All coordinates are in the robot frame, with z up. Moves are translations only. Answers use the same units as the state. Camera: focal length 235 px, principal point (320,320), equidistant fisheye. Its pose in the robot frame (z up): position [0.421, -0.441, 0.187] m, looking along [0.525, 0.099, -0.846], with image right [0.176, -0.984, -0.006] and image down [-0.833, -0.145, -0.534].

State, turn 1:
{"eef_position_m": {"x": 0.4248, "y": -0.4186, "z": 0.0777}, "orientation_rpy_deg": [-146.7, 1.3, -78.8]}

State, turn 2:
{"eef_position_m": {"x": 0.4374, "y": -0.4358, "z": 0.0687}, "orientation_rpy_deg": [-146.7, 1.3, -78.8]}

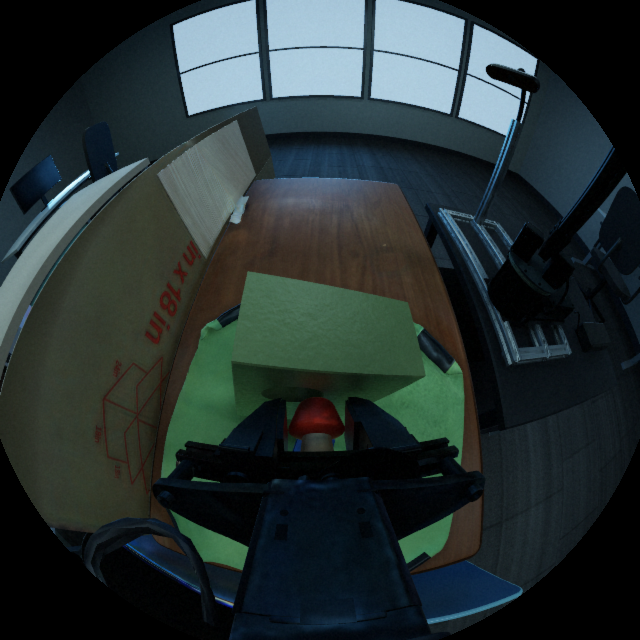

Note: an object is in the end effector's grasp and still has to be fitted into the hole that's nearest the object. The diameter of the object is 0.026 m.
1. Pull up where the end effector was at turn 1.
{"x": 0.4248, "y": -0.4186, "z": 0.0777}
